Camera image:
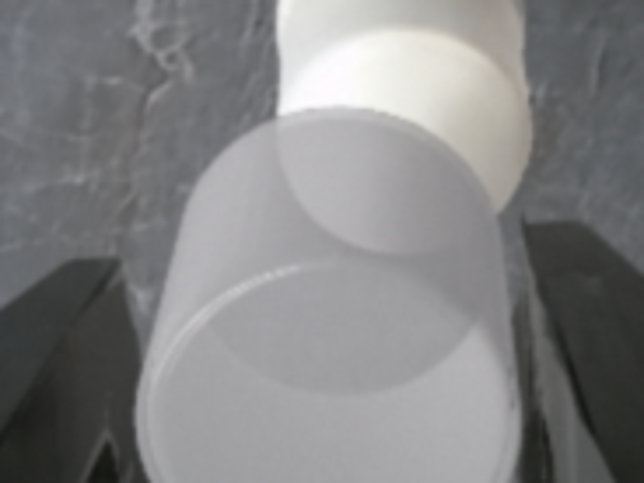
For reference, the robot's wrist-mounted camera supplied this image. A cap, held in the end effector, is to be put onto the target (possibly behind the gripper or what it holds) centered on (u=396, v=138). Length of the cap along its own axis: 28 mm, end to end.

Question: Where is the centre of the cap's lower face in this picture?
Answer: (340, 258)

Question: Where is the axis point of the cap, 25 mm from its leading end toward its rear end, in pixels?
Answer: (328, 414)

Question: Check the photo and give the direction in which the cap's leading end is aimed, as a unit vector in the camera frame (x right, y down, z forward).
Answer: [0.03, -0.34, 0.94]

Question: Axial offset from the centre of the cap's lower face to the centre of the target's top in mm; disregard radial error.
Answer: 20.9 mm

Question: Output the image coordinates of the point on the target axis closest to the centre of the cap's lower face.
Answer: (395, 234)

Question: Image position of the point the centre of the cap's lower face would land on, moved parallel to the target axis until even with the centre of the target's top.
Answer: (348, 159)

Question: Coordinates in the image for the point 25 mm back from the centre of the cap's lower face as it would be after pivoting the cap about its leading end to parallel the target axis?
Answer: (327, 417)

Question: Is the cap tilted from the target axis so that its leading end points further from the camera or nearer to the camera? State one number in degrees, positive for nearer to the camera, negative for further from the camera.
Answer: 0

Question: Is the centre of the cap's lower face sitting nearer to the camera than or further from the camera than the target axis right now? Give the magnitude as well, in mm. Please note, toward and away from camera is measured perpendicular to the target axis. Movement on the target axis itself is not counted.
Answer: Further, 2.3 mm

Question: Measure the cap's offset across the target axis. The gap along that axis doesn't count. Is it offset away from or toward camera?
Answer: Away

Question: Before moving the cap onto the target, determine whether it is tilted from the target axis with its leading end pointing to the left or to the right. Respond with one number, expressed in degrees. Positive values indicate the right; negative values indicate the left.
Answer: 0
